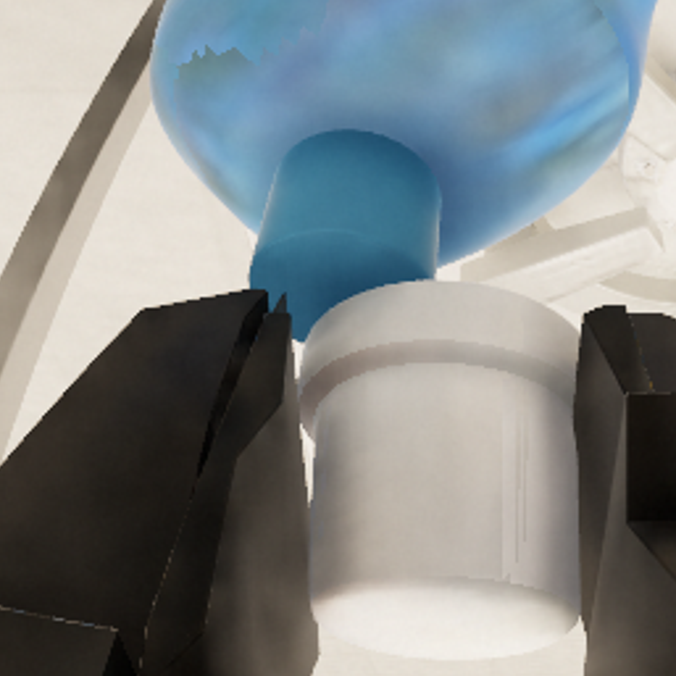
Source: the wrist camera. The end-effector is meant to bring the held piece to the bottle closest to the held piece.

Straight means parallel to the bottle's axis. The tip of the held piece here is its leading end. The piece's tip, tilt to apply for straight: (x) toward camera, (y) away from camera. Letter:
y
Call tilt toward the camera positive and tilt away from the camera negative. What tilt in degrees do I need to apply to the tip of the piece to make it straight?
-1.6°
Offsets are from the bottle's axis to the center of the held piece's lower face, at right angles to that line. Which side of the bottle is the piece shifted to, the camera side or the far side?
The far side, 7 mm.
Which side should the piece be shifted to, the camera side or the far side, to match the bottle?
The camera side, 7 mm.
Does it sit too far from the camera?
Yes.
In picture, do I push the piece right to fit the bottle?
No
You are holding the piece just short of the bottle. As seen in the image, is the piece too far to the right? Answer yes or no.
Yes
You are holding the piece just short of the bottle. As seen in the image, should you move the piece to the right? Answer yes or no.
No
